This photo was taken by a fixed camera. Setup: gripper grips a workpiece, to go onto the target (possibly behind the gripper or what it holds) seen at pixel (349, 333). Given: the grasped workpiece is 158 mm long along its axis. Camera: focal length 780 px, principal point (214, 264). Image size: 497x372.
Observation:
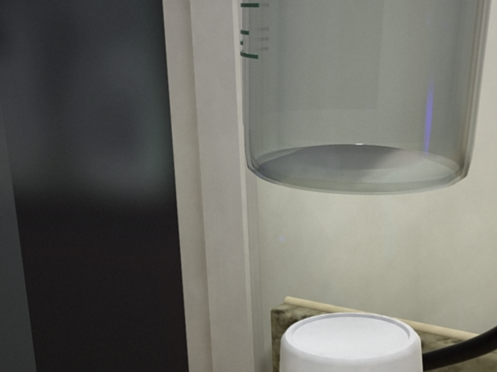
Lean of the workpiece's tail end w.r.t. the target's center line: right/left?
Right
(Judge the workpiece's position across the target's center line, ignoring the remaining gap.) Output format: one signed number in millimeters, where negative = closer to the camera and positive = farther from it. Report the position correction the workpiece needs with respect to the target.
-15.9
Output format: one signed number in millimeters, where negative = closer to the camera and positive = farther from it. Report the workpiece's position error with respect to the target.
15.9
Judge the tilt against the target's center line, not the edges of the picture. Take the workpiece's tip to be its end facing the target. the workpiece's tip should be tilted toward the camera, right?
yes
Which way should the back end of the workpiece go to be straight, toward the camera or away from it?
Away from the camera, by 2.3°.
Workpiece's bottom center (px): (355, 171)
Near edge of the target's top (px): (349, 359)
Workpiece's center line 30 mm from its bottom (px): (362, 48)
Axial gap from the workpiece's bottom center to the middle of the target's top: 37.5 mm
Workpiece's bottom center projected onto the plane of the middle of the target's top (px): (356, 311)
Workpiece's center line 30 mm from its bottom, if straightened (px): (354, 48)
